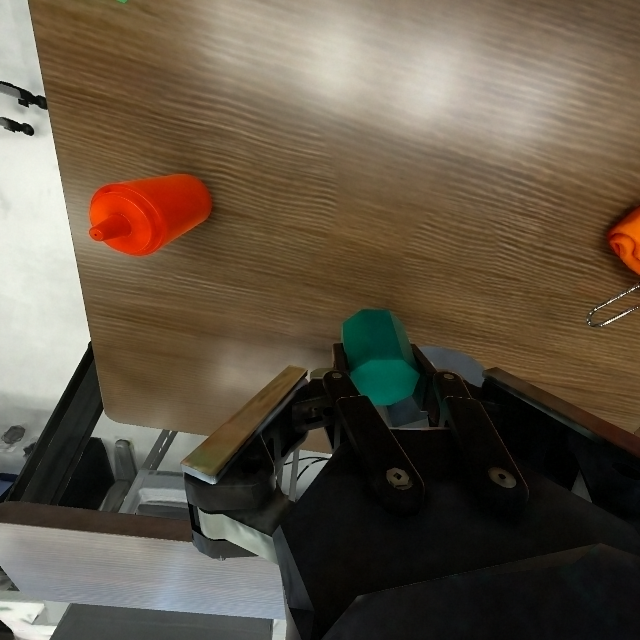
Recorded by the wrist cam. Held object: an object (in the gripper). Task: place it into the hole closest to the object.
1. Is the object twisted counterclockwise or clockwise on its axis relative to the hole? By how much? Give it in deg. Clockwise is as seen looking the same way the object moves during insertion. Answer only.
Clockwise, 7°
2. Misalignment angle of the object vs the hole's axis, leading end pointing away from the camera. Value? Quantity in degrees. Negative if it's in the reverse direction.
9
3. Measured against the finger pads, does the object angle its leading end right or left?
Right
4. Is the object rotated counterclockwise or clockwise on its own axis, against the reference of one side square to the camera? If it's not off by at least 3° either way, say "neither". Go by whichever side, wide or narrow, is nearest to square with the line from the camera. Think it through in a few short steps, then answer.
Across its leading end, its midline runs from (382, 378) to (407, 364)
Square to the camera, that would run from (384, 383) to (404, 359)
So it's rolled about 28° clockwise
Answer: Clockwise
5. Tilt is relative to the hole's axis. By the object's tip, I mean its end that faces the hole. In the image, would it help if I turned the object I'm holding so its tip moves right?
No
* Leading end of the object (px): (394, 371)
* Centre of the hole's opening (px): (412, 392)
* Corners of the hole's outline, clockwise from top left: (375, 379), (432, 361), (460, 408), (389, 429)
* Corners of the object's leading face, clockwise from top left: (377, 354), (400, 340), (416, 393), (388, 406)
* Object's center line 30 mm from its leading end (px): (363, 345)
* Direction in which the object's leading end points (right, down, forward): [0.70, 0.56, 0.45]
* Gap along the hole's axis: 19.7 mm
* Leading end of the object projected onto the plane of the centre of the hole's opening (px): (403, 394)
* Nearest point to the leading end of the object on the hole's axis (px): (404, 369)
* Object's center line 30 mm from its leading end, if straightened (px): (379, 332)
